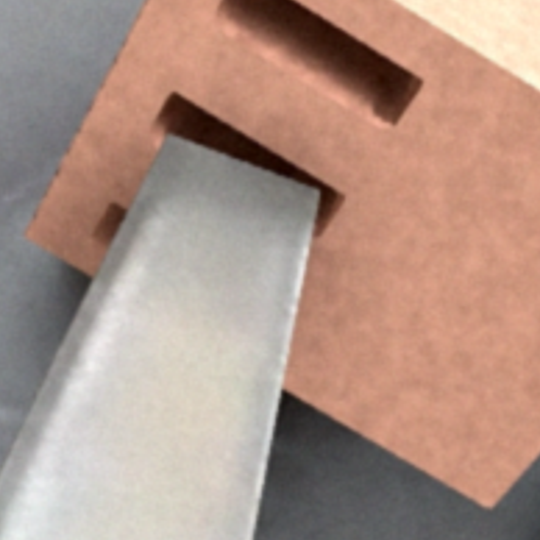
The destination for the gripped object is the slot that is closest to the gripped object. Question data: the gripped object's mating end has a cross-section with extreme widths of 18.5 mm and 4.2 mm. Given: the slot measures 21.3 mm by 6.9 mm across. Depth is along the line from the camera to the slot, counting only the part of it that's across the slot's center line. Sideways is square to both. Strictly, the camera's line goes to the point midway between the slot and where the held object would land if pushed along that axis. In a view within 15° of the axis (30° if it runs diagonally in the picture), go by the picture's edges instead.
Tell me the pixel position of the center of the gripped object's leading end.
(238, 176)
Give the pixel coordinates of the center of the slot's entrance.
(244, 168)
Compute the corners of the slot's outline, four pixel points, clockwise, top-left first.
(171, 89), (347, 196), (315, 244), (143, 141)
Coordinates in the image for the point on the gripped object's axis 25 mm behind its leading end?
(190, 319)
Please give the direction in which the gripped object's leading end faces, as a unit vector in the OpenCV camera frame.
[0.19, -0.66, 0.73]
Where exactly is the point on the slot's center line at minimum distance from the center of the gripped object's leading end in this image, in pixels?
(229, 199)
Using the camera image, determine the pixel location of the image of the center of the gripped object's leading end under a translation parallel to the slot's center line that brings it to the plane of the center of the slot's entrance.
(253, 146)
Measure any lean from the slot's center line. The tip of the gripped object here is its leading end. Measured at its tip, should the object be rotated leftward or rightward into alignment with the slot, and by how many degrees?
Rightward, 4.1°
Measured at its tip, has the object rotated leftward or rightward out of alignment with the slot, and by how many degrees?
Leftward, 4.1°
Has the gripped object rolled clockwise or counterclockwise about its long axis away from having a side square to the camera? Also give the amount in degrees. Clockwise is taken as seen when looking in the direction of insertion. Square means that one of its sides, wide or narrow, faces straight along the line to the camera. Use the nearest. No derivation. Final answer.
1.6 degrees clockwise
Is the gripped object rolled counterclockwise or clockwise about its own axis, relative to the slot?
Counterclockwise
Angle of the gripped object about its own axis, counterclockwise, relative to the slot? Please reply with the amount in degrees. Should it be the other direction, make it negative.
9.5
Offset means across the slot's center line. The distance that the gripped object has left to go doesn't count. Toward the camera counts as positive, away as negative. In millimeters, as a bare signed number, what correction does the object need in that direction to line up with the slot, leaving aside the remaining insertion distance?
-2.8
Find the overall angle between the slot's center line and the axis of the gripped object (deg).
4.4
